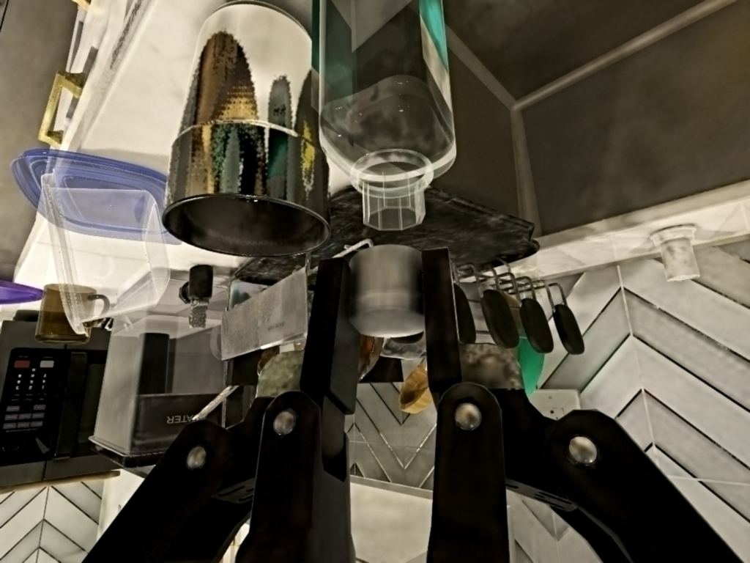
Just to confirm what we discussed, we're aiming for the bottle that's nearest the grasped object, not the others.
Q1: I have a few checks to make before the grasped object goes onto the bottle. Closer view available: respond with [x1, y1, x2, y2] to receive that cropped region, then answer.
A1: [310, 200, 500, 390]
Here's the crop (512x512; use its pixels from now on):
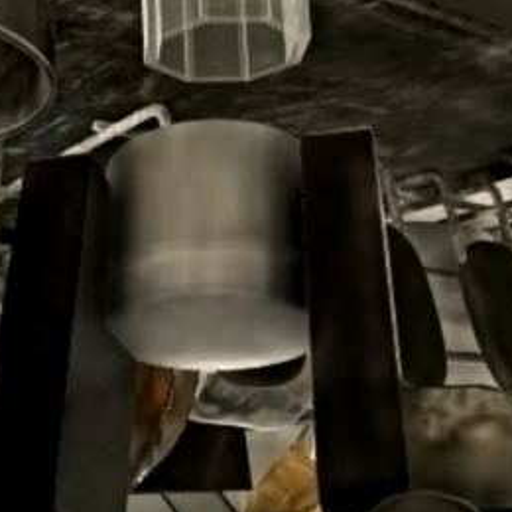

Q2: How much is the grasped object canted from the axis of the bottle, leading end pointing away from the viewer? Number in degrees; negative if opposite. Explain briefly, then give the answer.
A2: If it were straight, the grasped object would be seen about 73° from end-on
It's seen about 62° from end-on
Its tail end leans 73 - 62 = 11° toward the viewer, so its leading end points away from the viewer
Answer: 11

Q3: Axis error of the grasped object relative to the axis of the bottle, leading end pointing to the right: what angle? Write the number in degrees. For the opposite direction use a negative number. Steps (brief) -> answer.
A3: Leading end at (212, 172)
10 mm back along its center line: (214, 257)
If it were straight, that would be at (216, 262)
The difference has a component of 1.7 px to the left
At about 9.46 px/mm, that's 1.7 / 9.46 = 0.2 mm
Its tail end leans asin(0.2 / 10) = 1° that way, so its leading end points to the right
Answer: 1

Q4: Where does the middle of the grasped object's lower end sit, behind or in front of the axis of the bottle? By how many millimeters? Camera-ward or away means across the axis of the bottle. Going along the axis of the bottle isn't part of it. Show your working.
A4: Leading end at (212, 172), bottle at (225, 52)
Gap along the axis ≈ 11.3 mm
Pushed straight on, it lands at (208, 75)
Its miss has a component of 22.4 px away from the viewer
Scale that way ≈ 3.64 px/mm
Offset = 22.4 / 3.64 = 6.2 mm
Answer: behind, 6.2 mm

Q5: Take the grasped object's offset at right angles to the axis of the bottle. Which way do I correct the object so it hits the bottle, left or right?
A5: right

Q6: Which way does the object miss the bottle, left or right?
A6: left
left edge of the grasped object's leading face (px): (106, 176)
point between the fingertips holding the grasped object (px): (208, 192)
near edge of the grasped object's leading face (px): (209, 117)
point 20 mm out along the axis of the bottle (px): (234, 236)
